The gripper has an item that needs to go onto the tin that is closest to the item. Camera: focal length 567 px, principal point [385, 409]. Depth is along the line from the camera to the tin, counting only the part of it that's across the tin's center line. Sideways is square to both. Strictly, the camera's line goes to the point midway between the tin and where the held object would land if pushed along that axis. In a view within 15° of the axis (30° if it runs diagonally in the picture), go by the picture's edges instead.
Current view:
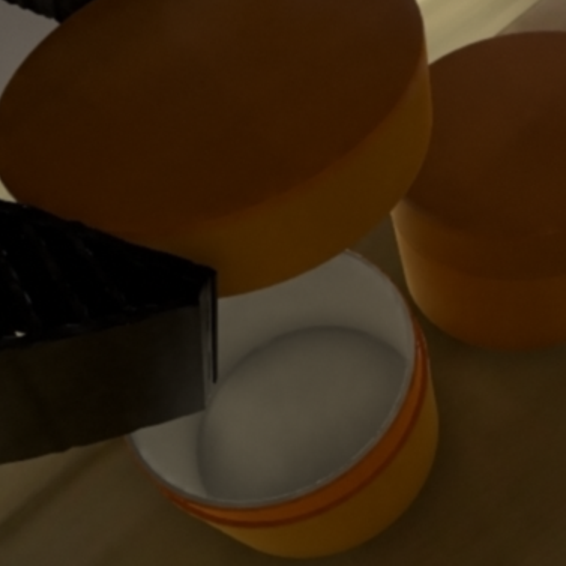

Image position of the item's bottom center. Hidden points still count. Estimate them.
[236, 143]
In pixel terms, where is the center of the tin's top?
[263, 358]
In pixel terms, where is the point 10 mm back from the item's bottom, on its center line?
[204, 69]
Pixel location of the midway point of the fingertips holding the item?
[295, 187]
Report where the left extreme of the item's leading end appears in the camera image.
[54, 230]
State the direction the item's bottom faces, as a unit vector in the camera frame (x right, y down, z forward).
[0.15, 0.45, 0.88]
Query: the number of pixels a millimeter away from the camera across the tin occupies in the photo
5.0
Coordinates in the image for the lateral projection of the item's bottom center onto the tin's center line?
[189, 248]
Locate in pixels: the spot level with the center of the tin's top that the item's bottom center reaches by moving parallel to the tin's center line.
[294, 269]
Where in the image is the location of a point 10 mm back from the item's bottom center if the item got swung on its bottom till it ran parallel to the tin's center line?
[203, 70]
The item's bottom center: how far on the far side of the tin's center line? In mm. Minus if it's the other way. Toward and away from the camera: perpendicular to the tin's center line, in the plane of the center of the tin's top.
13.7
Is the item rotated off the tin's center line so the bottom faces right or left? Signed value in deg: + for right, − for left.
-1
